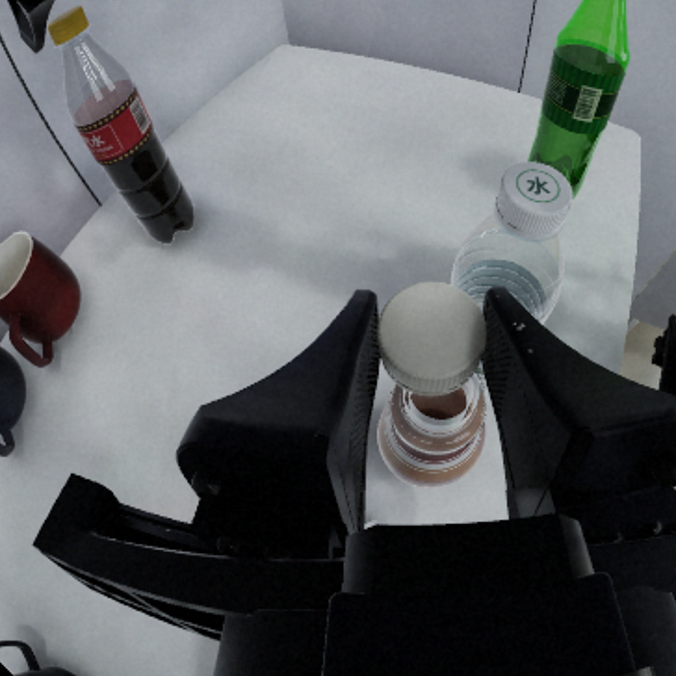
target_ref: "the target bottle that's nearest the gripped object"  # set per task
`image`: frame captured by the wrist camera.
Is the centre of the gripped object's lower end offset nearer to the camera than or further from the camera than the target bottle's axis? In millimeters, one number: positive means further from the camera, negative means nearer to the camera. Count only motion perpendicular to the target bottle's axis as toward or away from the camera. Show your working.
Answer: Leading end at [430, 347], target bottle at [441, 388]
Gap along the axis ≈ 10.8 mm
Pushed straight on, it lands at [429, 359]
Its miss has a component of 27.2 px further from the camera
Scale that way ≈ 2.83 px/mm
Offset = 27.2 / 2.83 = 9.6 mm
=> 9.6

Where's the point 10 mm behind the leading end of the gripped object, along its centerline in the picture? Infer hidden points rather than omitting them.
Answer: [431, 335]

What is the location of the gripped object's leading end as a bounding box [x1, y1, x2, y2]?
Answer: [380, 303, 480, 396]

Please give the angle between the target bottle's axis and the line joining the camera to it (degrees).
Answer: 16
